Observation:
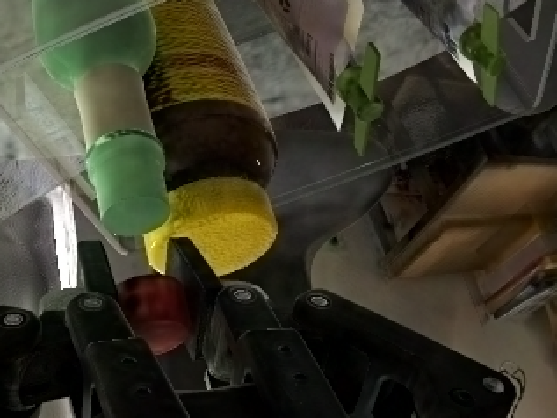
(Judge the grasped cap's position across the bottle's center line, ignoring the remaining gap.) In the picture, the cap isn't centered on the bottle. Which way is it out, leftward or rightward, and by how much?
Leftward, 2.3 mm

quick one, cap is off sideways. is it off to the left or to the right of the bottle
to the left

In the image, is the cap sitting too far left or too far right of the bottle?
Left

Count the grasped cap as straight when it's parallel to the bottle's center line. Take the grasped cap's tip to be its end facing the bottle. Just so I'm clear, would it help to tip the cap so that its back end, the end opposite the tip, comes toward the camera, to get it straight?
No

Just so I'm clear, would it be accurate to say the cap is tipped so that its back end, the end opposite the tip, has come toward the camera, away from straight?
Yes
